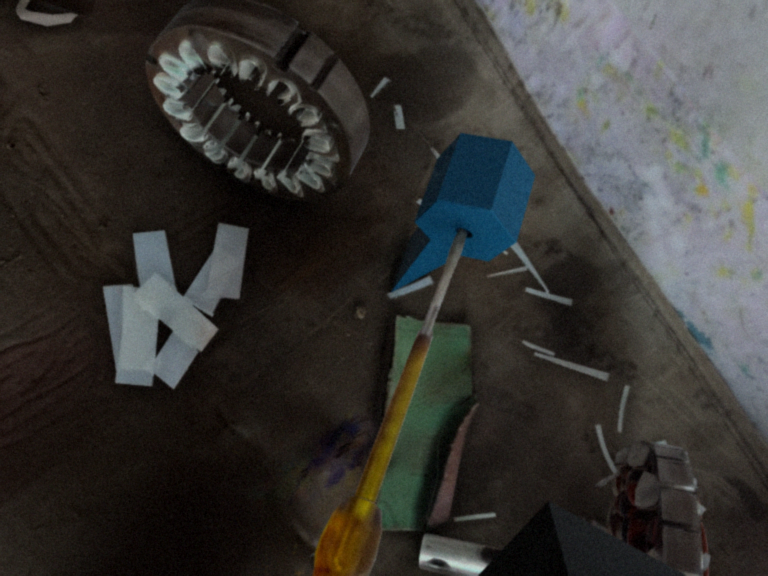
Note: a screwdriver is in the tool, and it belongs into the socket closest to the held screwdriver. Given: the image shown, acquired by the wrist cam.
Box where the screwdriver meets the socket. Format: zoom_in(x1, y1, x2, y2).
zoom_in(410, 190, 510, 290)
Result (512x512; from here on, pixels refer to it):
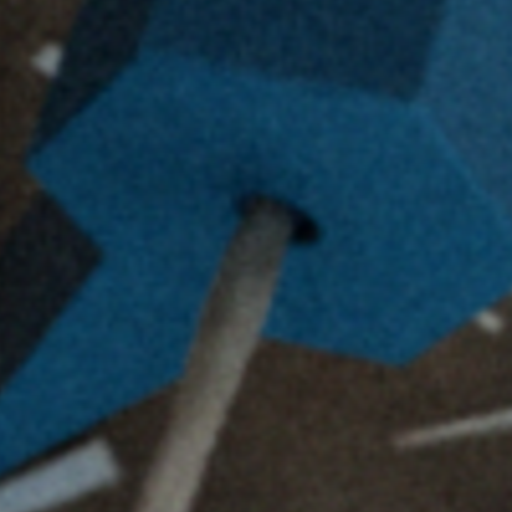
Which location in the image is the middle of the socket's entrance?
x=276, y=218
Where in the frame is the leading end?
x=273, y=205
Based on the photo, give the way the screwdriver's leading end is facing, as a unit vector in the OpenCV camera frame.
[0.34, -0.79, 0.51]
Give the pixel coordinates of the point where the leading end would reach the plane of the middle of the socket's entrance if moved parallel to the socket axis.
x=283, y=175
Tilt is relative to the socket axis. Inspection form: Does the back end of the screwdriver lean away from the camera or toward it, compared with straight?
The back end leans 5.3° toward the camera.
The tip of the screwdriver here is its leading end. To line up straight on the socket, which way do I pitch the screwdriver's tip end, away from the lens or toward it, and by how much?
Toward the lens, 5.3°
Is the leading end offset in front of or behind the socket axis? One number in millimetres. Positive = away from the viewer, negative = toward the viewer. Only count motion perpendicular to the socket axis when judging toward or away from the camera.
-6.1
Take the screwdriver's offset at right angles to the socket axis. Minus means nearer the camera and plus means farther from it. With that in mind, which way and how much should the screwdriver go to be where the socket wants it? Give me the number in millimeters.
+6.1 mm
